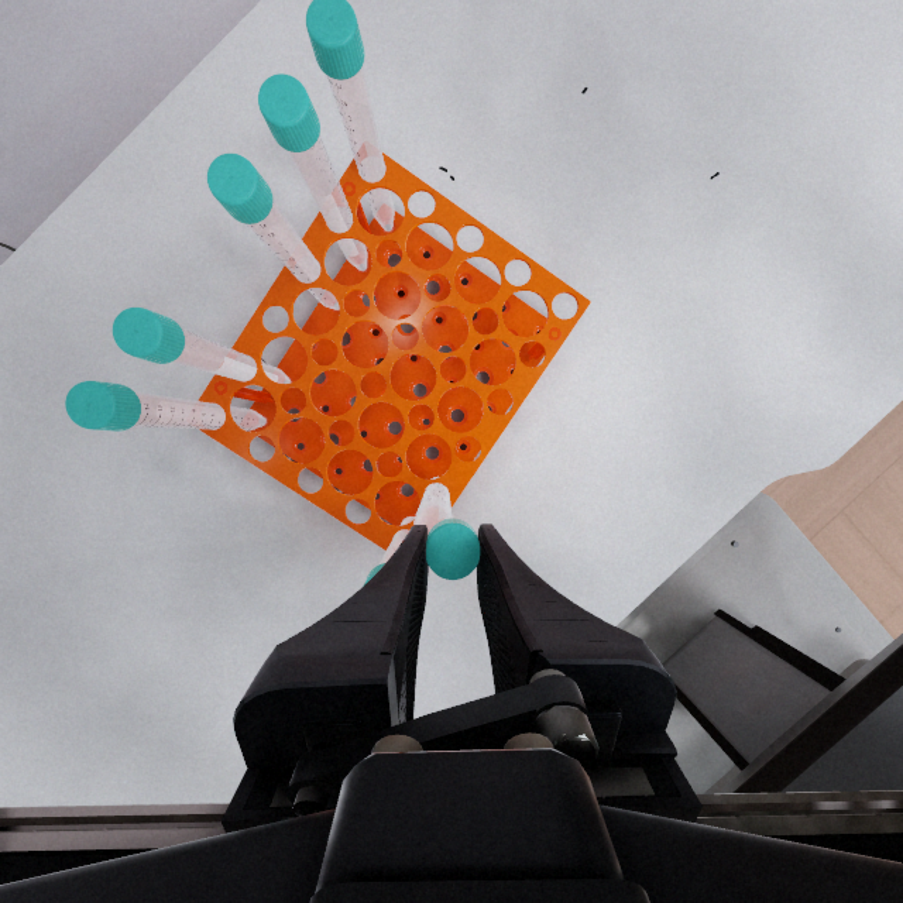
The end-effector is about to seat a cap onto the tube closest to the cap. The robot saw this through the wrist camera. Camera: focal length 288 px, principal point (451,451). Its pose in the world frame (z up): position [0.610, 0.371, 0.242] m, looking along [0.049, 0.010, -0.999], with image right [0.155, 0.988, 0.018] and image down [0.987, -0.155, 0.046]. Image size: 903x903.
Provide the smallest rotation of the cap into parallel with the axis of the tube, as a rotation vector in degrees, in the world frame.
[1, 9, 0]

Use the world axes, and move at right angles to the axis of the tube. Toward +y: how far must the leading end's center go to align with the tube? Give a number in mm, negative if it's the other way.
-7

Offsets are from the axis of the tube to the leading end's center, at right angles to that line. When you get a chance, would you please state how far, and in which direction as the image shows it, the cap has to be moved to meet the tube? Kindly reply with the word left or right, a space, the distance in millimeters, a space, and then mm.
left 8 mm

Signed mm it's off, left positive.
-8 mm

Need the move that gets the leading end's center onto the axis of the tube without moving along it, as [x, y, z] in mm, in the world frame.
[-6.5, -7.2, 0.0]

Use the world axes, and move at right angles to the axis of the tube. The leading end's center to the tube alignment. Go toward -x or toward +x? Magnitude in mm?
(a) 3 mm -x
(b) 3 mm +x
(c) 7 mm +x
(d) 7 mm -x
d

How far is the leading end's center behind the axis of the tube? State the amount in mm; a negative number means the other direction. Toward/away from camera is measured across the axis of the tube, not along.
5

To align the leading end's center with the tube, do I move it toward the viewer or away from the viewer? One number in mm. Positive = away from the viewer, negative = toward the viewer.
-5

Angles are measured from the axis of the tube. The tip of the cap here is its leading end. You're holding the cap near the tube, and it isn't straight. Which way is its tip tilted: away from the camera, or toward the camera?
away

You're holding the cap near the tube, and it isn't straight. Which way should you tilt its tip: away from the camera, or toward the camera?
toward

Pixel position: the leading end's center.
(452,545)

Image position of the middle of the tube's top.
(433,524)

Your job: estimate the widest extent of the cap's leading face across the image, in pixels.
55 px

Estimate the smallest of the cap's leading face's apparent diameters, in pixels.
53 px

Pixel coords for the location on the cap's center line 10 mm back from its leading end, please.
(452,551)

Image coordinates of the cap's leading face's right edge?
(479,546)

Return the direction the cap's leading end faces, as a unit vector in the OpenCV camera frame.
[-0.01, 0.11, 0.99]

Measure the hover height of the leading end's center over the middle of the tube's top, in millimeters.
11 mm

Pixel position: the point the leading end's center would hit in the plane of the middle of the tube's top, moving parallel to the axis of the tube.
(451,536)

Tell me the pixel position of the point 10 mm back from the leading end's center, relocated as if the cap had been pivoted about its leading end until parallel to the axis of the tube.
(453,555)

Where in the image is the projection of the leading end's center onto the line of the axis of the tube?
(431,532)
